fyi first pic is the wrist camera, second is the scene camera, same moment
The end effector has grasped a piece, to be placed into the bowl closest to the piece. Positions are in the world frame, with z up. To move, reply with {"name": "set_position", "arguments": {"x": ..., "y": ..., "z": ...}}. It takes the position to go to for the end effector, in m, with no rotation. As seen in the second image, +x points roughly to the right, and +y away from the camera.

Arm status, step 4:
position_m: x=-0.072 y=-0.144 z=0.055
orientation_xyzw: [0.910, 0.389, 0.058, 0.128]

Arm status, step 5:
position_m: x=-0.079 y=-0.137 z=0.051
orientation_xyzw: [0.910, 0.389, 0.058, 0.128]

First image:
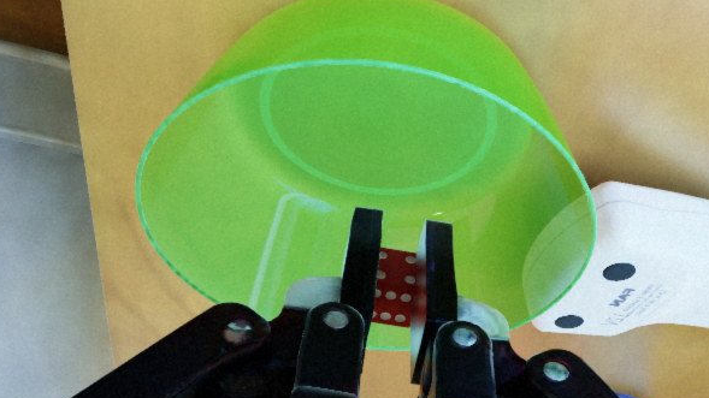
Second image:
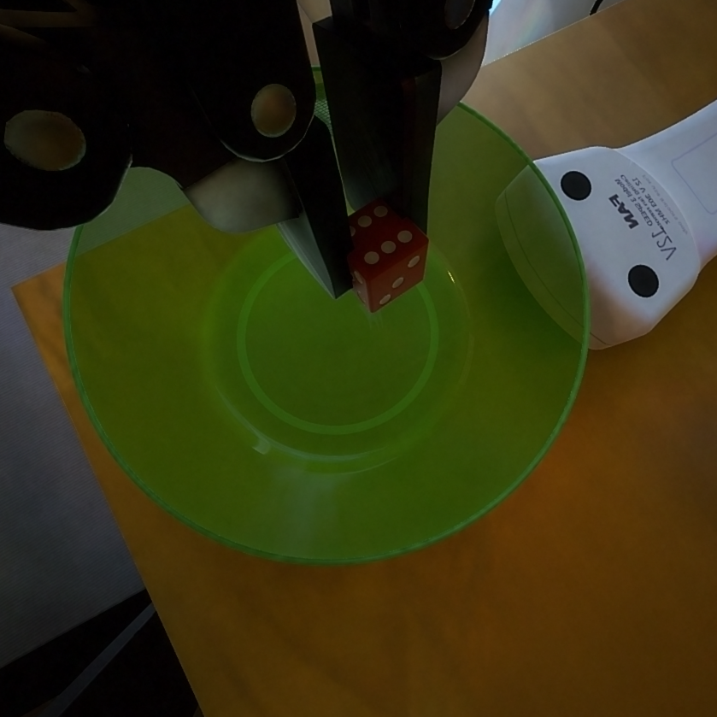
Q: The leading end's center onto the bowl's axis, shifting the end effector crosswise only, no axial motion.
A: {"name": "set_position", "arguments": {"x": -0.088, "y": -0.138, "z": 0.051}}
